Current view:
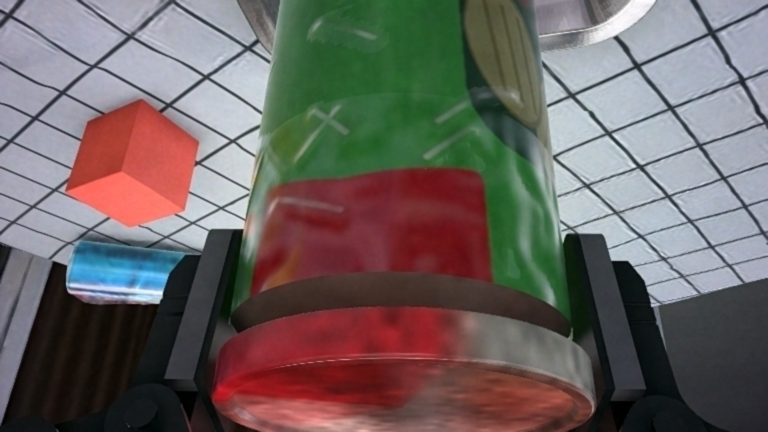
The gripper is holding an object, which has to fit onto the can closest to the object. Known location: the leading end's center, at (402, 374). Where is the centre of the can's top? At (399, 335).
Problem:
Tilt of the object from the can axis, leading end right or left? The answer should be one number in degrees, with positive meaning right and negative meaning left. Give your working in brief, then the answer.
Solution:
Leading end at (402, 374)
10 mm back along its center line: (401, 429)
If it were straight, that would be at (401, 428)
The difference has a component of 0.4 px right
At about 5.54 px/mm, that's 0.4 / 5.54 = 0.1 mm
Its rear end leans asin(0.1 / 10) = 1° that way, so its leading end points left
Answer: -1

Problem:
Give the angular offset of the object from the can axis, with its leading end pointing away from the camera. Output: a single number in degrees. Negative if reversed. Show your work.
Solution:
Leading end at (402, 374)
10 mm back along its center line: (401, 429)
If it were straight, that would be at (401, 428)
The difference has a component of 0.0 px away from the camera
At about 1.19 px/mm, that's 0.0 / 1.19 = 0.0 mm
Its rear end leans asin(0.0 / 10) = 0° that way
Answer: 0

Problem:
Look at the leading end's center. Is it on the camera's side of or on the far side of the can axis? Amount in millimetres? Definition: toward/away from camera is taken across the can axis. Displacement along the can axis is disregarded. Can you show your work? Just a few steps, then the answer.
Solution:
Leading end at (402, 374), can at (399, 335)
Gap along the axis ≈ 8.8 mm
Pushed straight on, it lands at (403, 329)
Its miss has a component of 6.1 px towards the camera
Scale that way ≈ 1.74 px/mm
Offset = 6.1 / 1.74 = 3.5 mm
Answer: 3.5 mm to the camera's side
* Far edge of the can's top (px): (398, 382)
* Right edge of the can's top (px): (568, 340)
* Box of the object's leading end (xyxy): [218, 306, 590, 416]
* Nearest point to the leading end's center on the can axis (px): (398, 379)
